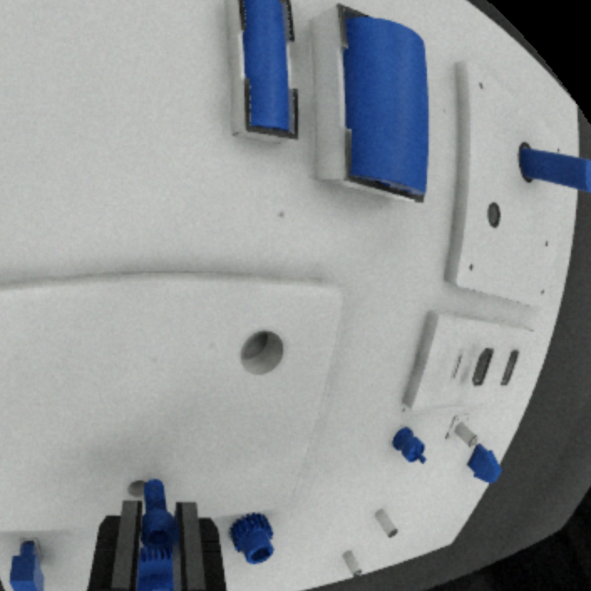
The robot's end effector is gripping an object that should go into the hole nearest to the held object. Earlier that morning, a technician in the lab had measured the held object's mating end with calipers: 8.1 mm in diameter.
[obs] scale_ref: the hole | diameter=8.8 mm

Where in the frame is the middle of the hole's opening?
(138, 489)

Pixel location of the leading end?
(153, 487)

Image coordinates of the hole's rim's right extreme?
(149, 486)

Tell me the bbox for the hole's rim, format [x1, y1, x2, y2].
[128, 480, 149, 496]

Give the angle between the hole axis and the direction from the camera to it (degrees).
43 degrees

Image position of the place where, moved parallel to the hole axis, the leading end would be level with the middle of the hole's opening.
(152, 480)

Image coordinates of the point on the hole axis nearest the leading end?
(139, 495)

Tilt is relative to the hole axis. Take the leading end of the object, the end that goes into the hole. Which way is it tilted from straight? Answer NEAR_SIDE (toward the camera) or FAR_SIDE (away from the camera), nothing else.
FAR_SIDE

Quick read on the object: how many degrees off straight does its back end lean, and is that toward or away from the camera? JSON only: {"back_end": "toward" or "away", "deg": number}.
{"back_end": "toward", "deg": 5}

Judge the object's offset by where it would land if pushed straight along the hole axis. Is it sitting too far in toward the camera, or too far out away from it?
Too far in toward the camera

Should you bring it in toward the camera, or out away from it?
Out away from it

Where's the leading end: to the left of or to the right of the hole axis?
right

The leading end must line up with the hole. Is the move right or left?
left

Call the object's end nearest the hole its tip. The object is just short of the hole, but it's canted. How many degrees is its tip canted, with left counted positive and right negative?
-5°
